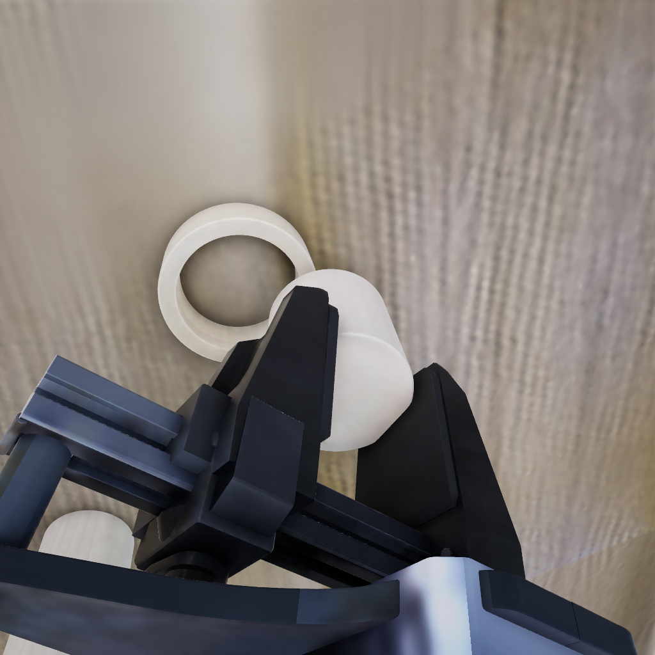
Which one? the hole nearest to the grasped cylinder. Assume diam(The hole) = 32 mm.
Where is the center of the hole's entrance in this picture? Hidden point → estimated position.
x=240, y=295
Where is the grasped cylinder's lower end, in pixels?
x=328, y=323
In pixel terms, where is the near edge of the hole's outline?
x=224, y=236
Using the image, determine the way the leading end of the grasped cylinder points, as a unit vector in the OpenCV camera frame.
[-0.10, -0.48, 0.87]
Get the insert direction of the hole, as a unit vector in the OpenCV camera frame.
[-0.16, -0.44, 0.88]
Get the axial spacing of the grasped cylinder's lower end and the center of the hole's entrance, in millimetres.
15.1
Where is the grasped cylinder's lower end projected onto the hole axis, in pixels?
x=242, y=320
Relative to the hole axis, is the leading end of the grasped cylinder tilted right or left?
right
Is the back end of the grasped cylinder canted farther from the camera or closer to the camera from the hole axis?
farther
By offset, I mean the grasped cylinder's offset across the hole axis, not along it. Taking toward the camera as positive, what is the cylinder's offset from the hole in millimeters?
-5.9 mm
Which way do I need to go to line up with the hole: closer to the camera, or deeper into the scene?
Closer to the camera.
